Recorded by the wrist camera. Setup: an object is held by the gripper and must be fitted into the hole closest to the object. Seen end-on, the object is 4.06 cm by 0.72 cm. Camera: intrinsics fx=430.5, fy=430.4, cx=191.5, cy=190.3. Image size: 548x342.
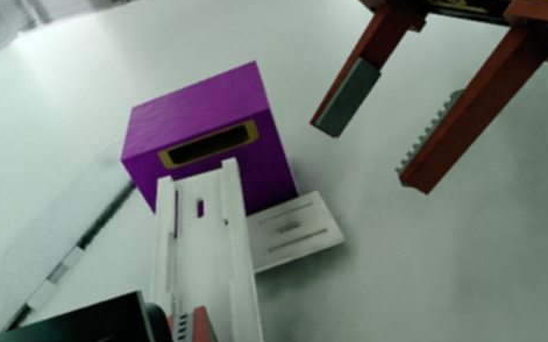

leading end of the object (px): (197, 172)
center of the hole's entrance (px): (208, 145)
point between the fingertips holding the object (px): (195, 336)
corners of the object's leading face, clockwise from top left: (157, 178), (235, 156), (238, 166), (162, 187)
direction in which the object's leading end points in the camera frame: [-0.01, -0.68, 0.73]
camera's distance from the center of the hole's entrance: 23.2 cm
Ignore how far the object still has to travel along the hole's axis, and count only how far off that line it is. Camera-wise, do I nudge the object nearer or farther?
nearer
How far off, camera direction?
1 mm too far from the camera.
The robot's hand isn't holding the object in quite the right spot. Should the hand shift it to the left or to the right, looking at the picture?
It should shift it to the right.
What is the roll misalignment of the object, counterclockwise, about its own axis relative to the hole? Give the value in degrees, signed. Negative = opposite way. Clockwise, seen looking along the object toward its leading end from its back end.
-3
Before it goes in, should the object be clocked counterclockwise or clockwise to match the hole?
counterclockwise
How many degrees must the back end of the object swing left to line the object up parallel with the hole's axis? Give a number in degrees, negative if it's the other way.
0
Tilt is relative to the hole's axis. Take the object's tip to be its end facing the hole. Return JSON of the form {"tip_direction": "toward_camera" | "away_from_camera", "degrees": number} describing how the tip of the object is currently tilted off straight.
{"tip_direction": "toward_camera", "degrees": 4}
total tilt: 4 degrees
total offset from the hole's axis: 0.6 cm
